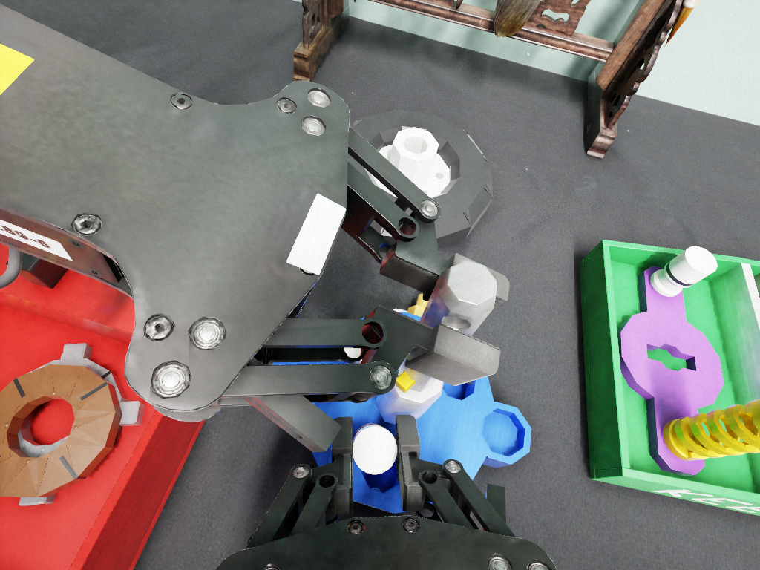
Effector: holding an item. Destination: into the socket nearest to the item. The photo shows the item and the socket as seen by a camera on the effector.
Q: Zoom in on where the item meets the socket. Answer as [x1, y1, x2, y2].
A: [310, 390, 450, 530]
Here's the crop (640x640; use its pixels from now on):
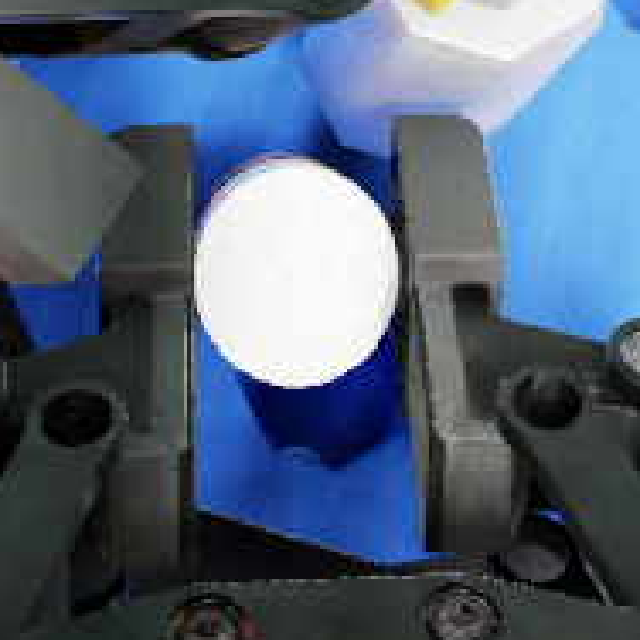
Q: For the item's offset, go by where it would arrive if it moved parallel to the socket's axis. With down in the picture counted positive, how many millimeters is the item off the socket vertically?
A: -10.7 mm
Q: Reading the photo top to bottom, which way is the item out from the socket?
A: Toward the top
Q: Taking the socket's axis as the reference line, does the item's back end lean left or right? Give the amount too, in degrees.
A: left, 2°
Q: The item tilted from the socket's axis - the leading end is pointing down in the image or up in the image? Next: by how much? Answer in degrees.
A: up, 11°
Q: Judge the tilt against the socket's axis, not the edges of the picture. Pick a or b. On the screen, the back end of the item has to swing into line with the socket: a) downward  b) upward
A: b
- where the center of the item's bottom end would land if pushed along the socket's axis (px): [278, 252]
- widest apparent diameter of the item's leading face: 187 px
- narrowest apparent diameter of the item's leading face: 175 px
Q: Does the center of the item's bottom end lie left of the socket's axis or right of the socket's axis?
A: left
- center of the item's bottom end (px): [282, 245]
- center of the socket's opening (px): [333, 364]
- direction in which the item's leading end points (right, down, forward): [-0.06, 0.29, 0.96]
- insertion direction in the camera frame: [-0.09, 0.47, 0.88]
